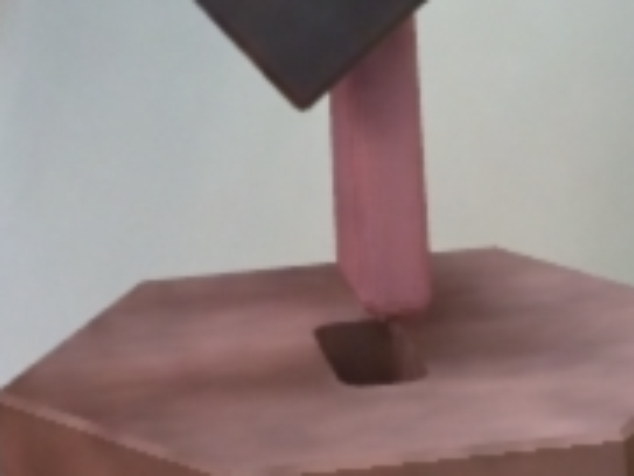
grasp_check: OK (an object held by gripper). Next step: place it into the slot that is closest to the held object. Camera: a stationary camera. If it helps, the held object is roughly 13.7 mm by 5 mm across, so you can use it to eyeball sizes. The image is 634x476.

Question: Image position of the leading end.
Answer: (384, 295)

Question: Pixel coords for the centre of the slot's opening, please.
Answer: (370, 352)

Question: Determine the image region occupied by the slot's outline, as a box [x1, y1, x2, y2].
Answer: [312, 319, 428, 386]

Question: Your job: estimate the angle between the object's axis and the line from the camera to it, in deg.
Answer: 74.1°

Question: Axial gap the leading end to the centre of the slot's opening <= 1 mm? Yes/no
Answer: Yes

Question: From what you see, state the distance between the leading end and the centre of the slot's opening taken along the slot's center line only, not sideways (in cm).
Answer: 0.08 cm

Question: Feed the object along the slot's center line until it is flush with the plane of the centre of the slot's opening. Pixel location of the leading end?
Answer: (385, 306)

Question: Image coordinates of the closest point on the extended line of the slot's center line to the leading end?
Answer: (369, 341)

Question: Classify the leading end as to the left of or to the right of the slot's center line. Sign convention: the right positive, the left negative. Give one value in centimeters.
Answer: +0.12

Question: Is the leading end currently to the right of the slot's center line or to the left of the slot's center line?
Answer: Right

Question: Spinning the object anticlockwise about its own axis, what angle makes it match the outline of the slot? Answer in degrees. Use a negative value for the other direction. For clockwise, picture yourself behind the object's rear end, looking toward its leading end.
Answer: 0.0

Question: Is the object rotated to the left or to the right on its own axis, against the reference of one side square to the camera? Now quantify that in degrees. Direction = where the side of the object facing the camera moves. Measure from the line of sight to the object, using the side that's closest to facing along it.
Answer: Right, 8.8°

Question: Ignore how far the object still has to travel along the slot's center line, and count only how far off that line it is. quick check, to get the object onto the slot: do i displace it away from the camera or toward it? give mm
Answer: toward the camera, 10.3 mm

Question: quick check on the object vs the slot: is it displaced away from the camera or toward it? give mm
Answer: away from the camera, 10.3 mm

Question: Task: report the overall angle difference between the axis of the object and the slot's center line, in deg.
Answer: 1.0°
